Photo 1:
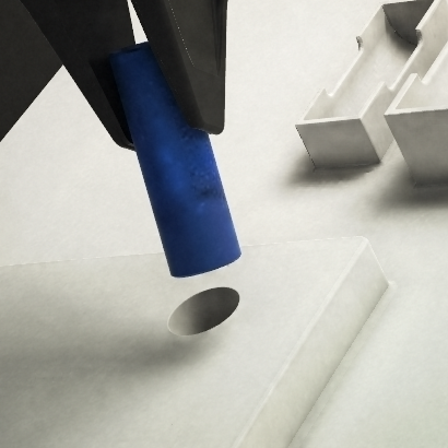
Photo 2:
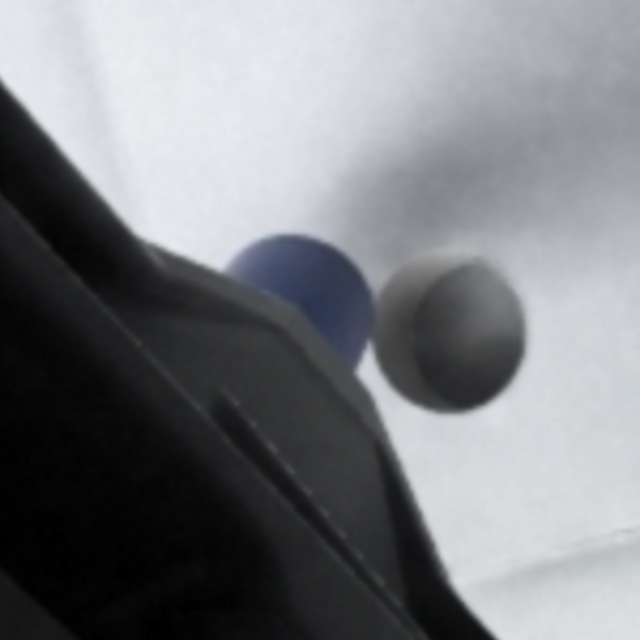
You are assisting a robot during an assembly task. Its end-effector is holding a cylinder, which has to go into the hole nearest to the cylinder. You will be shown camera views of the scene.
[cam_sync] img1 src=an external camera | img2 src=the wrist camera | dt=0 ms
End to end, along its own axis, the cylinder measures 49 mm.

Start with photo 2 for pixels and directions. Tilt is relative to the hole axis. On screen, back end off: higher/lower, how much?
Lower, 18°
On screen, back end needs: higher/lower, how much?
Higher, 18°
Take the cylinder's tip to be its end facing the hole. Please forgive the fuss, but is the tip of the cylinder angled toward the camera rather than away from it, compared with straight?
No
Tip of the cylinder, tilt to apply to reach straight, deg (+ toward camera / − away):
13°
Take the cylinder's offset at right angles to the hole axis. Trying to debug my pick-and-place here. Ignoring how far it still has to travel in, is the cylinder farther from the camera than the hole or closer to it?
Farther
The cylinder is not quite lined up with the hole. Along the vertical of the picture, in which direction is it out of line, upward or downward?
Upward
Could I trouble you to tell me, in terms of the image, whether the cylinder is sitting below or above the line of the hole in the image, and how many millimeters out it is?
Above, 0.7 mm
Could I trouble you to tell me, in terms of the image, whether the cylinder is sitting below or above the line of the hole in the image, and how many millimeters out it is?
Above, 0.7 mm
